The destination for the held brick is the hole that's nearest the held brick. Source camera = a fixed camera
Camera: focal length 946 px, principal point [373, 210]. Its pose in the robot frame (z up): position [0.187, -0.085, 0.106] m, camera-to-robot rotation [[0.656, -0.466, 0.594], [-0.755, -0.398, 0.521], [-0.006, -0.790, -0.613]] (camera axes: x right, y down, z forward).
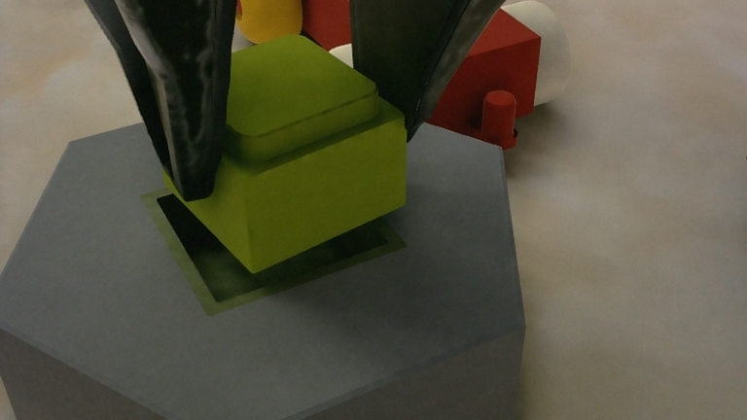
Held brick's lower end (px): [283, 195]
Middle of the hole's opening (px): [268, 220]
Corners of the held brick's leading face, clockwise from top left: [163, 185], [308, 129], [406, 205], [252, 275]
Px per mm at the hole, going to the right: 5.5
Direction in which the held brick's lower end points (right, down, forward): [0.00, 0.80, 0.60]
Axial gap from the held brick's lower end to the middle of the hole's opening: 4 mm
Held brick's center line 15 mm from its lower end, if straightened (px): [277, 125]
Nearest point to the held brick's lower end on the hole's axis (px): [267, 200]

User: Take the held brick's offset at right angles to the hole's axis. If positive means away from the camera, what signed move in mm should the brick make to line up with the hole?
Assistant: -1 mm

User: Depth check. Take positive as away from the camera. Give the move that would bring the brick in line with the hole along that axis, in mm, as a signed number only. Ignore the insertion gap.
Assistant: -1

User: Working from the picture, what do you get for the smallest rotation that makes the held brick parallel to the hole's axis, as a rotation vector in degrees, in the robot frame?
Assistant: [0, -1, 0]

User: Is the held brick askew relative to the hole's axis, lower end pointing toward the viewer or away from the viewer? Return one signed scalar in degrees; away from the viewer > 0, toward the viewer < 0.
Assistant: -0.8

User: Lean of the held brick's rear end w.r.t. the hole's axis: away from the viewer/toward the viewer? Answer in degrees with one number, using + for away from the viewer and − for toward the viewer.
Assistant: 0.8

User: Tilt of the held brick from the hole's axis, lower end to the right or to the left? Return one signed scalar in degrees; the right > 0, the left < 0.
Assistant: -0.2

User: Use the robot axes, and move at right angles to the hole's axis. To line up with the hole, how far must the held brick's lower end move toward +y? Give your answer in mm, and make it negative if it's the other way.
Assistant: 1

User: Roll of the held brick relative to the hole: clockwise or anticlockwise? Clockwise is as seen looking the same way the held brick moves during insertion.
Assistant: Anticlockwise

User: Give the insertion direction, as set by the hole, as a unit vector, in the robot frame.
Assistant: [0.00, 0.00, -1.00]

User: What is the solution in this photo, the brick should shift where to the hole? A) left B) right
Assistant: A

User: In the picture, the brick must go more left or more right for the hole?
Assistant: More left

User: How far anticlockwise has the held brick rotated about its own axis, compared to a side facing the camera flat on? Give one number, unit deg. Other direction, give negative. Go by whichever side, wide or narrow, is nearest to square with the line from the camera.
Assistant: 29.7
